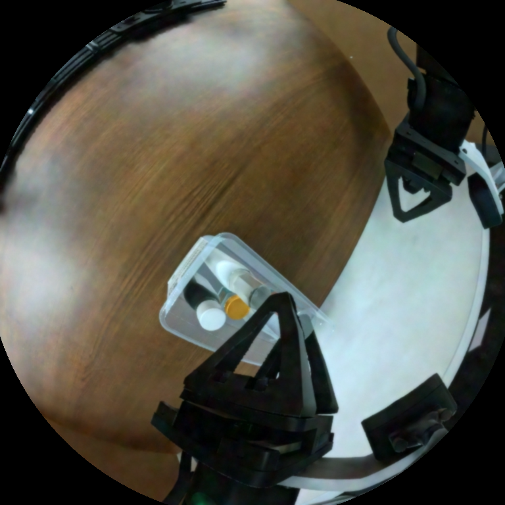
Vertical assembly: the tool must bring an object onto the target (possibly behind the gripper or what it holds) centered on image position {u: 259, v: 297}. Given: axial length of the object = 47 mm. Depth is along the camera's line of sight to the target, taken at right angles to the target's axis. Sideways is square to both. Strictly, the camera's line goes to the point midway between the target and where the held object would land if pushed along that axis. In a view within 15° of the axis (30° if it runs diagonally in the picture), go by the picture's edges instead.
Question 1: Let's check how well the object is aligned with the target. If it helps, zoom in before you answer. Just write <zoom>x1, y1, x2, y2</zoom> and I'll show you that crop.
<zoom>220, 240, 320, 340</zoom>
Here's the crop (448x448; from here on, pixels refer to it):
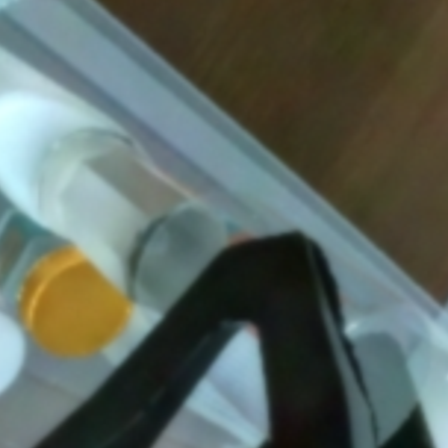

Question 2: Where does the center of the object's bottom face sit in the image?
(209, 266)

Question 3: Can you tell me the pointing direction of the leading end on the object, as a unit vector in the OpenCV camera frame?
[-0.44, -0.22, 0.87]

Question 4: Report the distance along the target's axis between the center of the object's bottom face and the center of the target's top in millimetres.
12.0 mm

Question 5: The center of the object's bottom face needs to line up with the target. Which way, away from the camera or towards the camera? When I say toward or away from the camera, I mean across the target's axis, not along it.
away

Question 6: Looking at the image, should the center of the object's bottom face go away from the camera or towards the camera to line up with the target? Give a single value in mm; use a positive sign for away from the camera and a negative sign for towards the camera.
+2.5

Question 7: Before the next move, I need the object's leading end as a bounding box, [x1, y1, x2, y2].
[134, 190, 277, 338]

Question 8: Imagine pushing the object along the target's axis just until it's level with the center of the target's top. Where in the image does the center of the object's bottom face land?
(179, 242)
